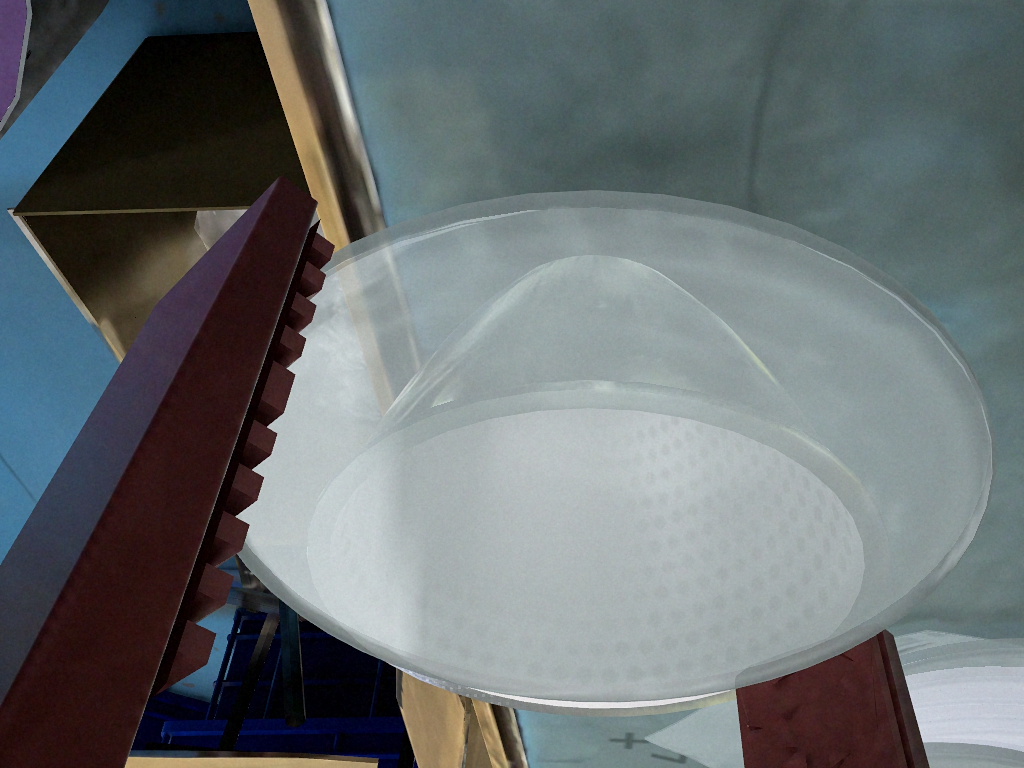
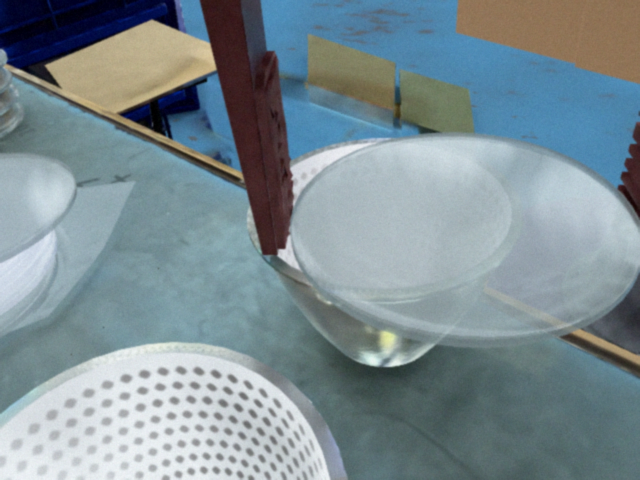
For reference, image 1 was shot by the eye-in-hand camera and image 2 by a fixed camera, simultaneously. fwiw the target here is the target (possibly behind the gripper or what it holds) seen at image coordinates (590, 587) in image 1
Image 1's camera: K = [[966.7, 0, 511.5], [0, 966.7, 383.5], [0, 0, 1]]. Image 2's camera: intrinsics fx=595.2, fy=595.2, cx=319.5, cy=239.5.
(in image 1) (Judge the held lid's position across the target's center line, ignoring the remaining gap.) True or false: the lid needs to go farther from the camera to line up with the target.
True
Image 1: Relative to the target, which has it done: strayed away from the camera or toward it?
toward
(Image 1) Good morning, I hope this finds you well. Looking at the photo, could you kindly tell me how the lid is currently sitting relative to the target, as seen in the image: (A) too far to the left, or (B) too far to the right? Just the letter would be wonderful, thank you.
A
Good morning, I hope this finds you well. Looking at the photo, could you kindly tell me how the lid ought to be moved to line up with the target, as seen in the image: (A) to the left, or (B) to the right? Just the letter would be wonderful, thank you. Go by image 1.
B
